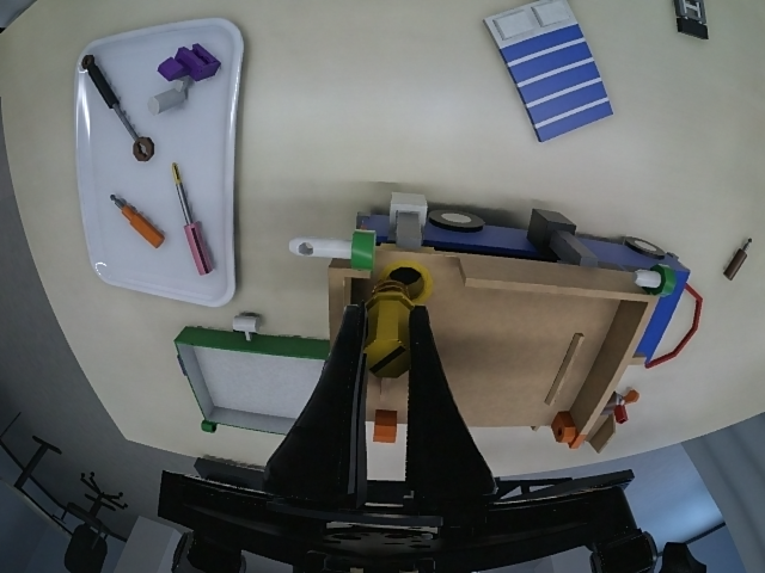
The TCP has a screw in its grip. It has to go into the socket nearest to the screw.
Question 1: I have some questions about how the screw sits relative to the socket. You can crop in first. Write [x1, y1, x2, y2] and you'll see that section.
[320, 220, 470, 370]
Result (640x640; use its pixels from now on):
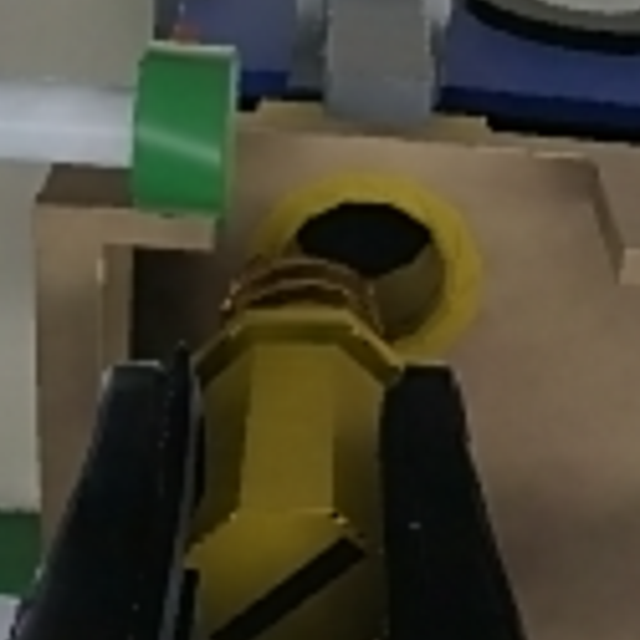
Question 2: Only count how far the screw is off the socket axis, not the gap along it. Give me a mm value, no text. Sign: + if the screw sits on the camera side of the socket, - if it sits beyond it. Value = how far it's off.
-3.5
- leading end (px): [302, 308]
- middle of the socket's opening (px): [362, 281]
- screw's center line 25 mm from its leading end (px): [295, 426]
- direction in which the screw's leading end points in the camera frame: [0.05, -0.47, 0.88]
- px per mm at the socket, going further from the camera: 7.6
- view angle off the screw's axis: 29.2°
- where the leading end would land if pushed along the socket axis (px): [302, 305]
